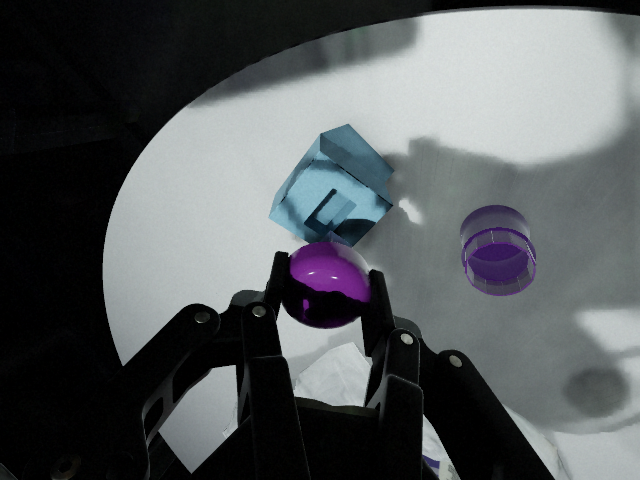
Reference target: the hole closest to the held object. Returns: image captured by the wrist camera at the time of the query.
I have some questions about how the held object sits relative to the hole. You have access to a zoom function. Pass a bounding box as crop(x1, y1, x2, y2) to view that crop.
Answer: crop(250, 110, 470, 330)
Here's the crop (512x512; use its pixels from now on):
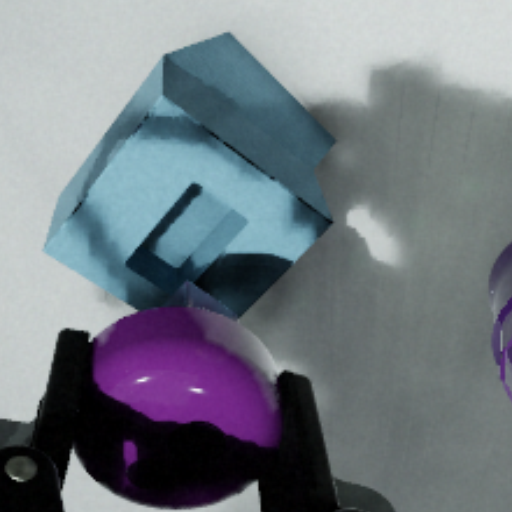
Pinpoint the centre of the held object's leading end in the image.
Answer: [175, 333]
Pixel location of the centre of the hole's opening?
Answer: [185, 243]
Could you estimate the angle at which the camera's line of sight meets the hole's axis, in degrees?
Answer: 29
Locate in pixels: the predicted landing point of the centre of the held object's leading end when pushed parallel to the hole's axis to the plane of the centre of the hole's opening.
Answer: [175, 276]
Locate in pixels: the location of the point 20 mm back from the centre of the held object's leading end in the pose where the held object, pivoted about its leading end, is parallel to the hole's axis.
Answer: [176, 387]
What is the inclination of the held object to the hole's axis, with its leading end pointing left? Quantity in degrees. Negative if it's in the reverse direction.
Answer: 0
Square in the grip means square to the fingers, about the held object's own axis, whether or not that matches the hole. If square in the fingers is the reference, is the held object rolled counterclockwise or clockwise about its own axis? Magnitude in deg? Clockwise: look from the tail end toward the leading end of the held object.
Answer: 24° clockwise
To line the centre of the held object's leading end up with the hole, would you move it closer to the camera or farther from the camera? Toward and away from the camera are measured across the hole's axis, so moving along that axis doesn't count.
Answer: closer
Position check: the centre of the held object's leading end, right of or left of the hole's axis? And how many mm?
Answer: 3 mm left
